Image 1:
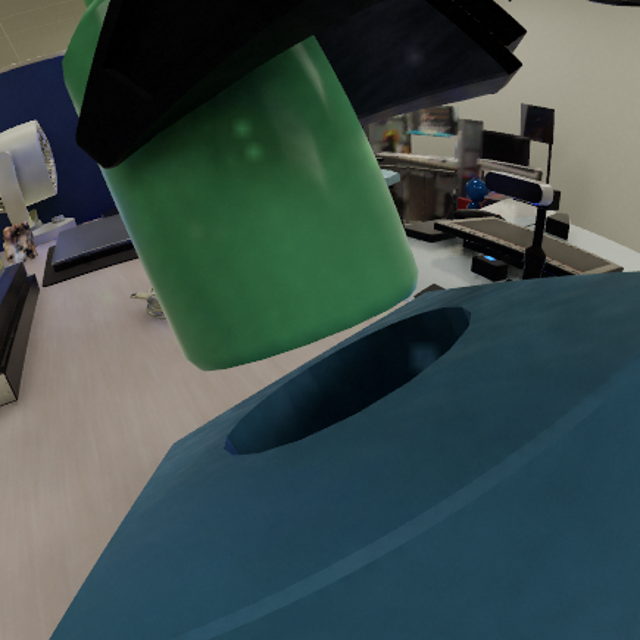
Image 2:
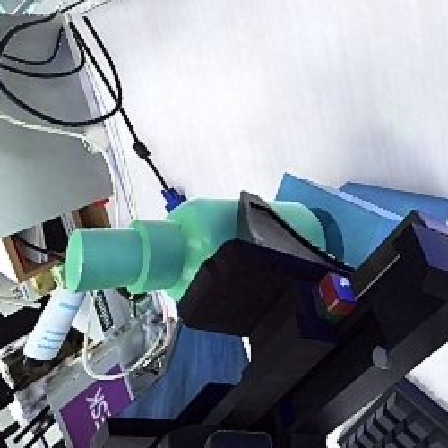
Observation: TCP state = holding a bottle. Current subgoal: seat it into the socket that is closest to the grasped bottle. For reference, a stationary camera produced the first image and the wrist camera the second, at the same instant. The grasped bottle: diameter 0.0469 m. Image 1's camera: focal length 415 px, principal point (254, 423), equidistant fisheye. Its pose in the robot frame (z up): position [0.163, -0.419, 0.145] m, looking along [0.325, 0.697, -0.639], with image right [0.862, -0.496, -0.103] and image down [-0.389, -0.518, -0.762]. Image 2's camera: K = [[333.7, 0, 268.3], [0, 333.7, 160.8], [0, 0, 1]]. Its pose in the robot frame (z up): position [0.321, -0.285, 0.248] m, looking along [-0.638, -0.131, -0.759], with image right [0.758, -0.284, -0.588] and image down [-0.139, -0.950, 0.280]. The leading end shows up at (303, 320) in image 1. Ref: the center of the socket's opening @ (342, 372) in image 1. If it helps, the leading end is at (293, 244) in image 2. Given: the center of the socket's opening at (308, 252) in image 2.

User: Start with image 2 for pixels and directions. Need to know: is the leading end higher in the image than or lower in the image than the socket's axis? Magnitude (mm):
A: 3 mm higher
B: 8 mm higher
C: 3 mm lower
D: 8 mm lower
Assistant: A

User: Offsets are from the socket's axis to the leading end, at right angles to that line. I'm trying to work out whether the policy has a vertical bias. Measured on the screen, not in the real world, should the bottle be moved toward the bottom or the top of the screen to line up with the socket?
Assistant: Bottom

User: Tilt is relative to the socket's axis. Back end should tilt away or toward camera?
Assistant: away

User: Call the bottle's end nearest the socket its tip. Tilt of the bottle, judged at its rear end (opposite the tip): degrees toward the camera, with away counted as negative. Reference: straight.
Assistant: 7°

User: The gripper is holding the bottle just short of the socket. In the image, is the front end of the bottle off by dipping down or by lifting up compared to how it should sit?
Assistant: up

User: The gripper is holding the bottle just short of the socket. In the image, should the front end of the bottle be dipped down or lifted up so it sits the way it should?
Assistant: down
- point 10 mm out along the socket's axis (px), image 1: (316, 326)
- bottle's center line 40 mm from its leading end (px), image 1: (223, 134)
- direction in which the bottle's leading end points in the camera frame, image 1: [0.38, 0.86, 0.33]
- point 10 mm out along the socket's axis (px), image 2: (295, 250)
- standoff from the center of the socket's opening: 12 mm
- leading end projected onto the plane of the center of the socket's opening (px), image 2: (308, 246)
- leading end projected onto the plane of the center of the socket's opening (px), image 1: (334, 373)
